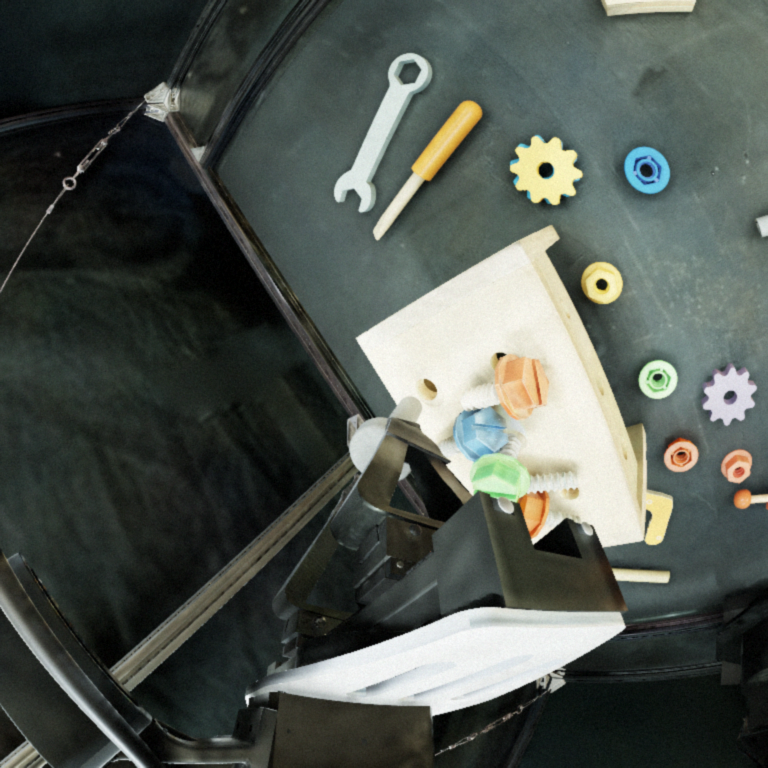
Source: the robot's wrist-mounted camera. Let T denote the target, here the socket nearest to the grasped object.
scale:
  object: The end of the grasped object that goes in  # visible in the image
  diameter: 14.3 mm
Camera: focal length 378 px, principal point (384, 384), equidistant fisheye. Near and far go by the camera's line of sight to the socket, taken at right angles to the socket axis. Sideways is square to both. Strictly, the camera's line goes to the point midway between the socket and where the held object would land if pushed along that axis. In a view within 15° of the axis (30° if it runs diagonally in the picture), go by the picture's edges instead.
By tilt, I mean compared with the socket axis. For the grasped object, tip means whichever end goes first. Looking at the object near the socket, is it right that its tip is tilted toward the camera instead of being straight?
No

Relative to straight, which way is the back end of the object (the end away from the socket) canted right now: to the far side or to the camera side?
Camera side

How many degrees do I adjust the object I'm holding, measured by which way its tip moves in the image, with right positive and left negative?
6.4°

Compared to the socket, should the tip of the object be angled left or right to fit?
Right.

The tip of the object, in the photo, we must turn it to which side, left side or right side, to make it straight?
right
